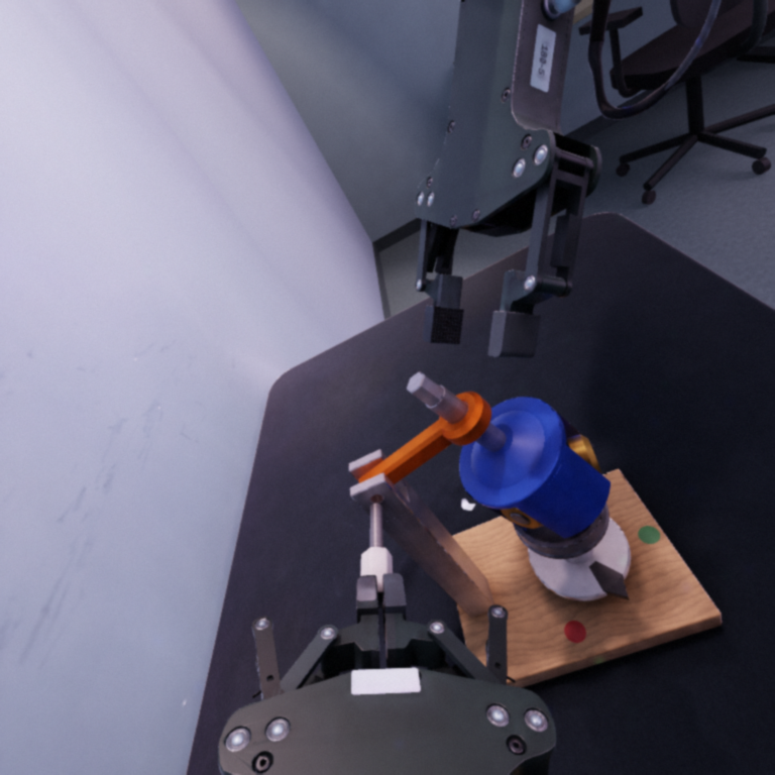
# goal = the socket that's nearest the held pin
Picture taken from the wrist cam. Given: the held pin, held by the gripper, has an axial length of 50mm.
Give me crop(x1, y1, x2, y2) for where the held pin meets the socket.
crop(310, 470, 420, 580)
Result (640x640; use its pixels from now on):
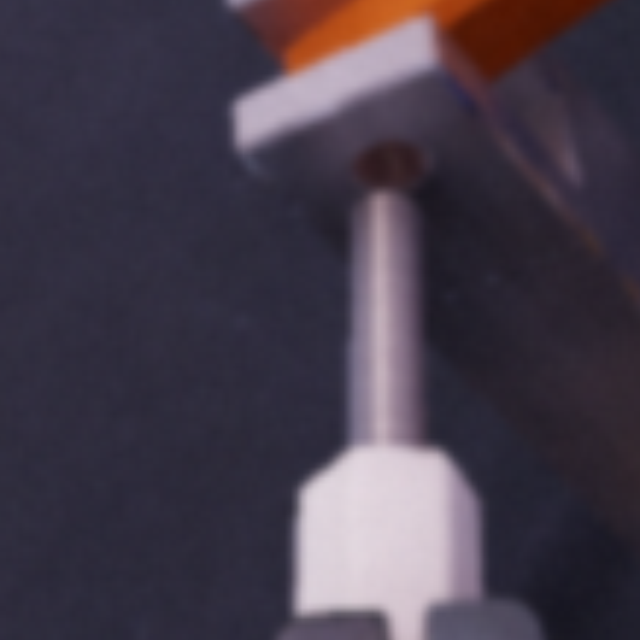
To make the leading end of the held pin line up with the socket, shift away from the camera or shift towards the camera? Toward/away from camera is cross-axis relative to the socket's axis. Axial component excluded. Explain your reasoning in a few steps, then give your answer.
Leading end at (386, 206), socket at (390, 167)
Gap along the axis ≈ 1.3 mm
Pushed straight in, it lands at (385, 194)
Its miss has a component of 26.4 px away from the camera
Scale that way ≈ 7.21 px/mm
Offset = 26.4 / 7.21 = 3.7 mm
So: Towards
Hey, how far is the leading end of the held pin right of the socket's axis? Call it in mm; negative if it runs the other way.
-0.8
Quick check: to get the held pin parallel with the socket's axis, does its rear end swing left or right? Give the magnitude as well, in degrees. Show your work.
Leading end at (386, 206)
30 mm back along its center line: (389, 513)
If it were straight, that would be at (418, 519)
The difference has a component of 28.4 px left
At about 12.77 px/mm, that's 28.4 / 12.77 = 2.2 mm
Its rear end leans asin(2.2 / 30) = 4° that way, so its leading end points right
So: Right, 4°
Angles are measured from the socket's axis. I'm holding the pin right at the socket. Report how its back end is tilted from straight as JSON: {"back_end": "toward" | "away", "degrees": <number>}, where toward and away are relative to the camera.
{"back_end": "toward", "degrees": 2}
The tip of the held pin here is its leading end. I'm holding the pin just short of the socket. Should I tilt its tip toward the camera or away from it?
Toward the camera.
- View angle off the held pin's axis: 51°
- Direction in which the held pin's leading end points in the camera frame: [-0.03, -0.58, 0.81]
